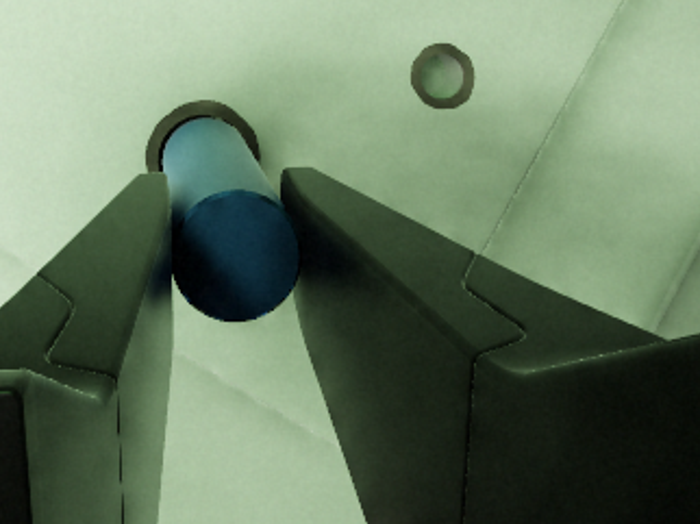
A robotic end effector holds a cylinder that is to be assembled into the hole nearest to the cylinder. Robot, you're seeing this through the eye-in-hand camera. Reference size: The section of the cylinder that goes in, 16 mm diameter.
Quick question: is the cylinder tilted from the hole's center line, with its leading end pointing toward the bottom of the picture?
No

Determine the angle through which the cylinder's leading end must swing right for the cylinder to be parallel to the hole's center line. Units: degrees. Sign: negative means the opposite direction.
-0.4

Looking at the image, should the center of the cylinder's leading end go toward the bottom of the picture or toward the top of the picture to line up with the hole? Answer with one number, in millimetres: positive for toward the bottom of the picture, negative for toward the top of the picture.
1
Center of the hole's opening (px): (202,160)
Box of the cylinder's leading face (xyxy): [162, 117, 248, 203]
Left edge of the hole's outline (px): (157,160)
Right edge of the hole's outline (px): (248,159)
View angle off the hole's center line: 11.8°

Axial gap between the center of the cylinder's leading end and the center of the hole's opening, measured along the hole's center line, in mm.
Unclear when looking along the axis: probably 0 to 7 mm. A side view would settle it.
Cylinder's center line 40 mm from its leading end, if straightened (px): (230,219)
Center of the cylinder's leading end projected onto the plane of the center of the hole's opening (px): (204,157)
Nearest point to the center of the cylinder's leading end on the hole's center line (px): (204,163)
